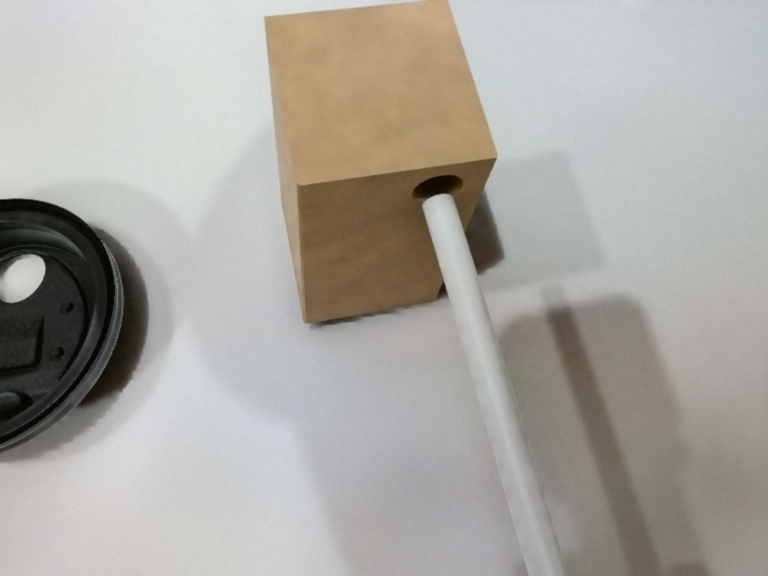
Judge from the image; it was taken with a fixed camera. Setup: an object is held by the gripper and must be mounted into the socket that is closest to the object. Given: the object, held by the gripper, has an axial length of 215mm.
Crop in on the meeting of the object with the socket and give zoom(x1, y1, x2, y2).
zoom(380, 140, 530, 290)
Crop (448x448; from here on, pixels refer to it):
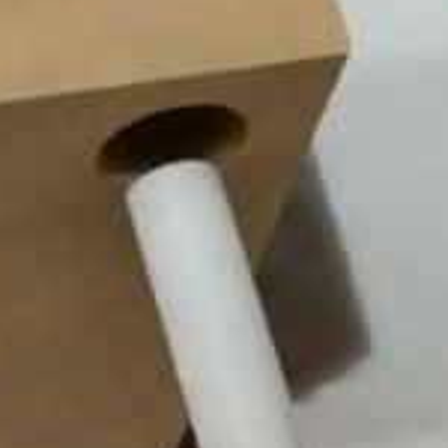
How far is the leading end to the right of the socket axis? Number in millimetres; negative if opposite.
-0.8
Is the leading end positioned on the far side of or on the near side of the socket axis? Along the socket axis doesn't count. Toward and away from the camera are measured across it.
far side
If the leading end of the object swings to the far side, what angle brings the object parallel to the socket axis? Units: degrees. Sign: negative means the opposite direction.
+1
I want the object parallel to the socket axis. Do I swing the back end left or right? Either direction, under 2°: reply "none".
none
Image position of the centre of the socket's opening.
(172, 146)
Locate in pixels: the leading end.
(172, 185)
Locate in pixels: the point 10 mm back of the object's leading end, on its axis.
(204, 297)
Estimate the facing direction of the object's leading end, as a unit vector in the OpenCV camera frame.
[-0.22, -0.91, 0.34]
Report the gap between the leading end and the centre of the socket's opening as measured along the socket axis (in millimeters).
1.8
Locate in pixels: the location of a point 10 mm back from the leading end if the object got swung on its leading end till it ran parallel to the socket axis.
(203, 296)
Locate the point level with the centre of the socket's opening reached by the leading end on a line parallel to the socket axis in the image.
(167, 166)
